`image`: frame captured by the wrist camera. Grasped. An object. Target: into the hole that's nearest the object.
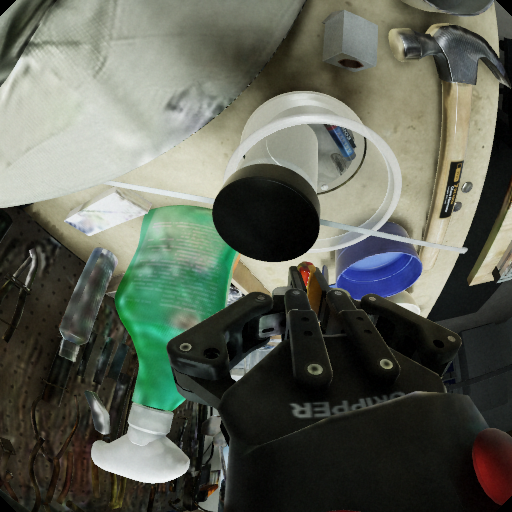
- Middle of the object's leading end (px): [307, 265]
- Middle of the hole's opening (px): [350, 63]
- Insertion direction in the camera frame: [0.09, -0.89, -0.45]
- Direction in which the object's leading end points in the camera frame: [0.04, -0.82, -0.57]
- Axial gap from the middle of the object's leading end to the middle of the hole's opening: 128.3 mm
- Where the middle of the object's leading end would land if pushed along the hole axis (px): [338, 58]
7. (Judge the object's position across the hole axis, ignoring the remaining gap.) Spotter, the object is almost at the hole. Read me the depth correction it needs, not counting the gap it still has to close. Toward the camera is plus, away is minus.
-5.1 mm
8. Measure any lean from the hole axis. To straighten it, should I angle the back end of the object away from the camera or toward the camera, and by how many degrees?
Toward the camera, 8 degrees
